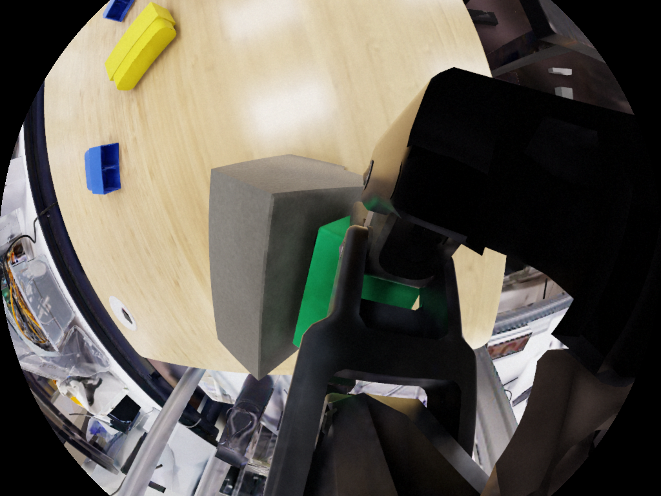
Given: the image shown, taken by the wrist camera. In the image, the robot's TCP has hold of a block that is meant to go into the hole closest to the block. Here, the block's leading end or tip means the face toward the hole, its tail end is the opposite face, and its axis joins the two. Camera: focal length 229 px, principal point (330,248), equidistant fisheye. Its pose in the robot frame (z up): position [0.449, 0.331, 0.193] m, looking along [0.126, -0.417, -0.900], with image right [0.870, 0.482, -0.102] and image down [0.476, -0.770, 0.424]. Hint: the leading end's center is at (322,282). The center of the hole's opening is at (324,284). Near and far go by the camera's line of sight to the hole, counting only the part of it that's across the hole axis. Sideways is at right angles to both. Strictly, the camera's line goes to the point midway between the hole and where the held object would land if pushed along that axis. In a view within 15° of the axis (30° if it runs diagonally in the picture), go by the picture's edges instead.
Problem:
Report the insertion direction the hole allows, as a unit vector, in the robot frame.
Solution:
[-0.84, -0.24, -0.48]
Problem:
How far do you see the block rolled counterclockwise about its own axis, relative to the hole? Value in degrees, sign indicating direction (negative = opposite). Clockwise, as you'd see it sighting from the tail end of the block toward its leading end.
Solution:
0
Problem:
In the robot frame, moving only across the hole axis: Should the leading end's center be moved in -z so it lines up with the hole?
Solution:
yes
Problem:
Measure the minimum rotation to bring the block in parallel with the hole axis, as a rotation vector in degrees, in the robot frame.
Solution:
[1, -4, 1]
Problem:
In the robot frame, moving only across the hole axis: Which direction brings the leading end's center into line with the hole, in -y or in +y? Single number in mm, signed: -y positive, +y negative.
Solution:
6.9
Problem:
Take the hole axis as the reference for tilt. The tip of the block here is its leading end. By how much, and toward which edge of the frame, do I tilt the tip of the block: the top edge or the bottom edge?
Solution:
2° toward the top edge
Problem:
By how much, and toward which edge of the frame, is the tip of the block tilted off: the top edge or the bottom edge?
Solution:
2° toward the bottom edge
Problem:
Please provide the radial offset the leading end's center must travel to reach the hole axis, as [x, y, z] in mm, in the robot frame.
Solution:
[7.3, -6.9, -9.4]
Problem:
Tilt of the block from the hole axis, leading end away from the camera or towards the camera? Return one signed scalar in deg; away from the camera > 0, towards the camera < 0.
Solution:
-4
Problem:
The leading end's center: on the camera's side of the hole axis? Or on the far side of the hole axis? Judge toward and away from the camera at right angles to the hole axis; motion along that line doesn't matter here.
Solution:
camera's side
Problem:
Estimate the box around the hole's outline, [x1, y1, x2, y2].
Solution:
[293, 218, 358, 343]
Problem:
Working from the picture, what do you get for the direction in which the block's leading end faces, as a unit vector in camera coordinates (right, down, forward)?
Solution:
[-0.84, -0.41, 0.36]
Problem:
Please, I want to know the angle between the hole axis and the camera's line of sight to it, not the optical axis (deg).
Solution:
68
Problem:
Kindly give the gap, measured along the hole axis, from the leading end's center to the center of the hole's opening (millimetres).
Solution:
4.1
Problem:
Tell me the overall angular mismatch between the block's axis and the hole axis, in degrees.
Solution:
5
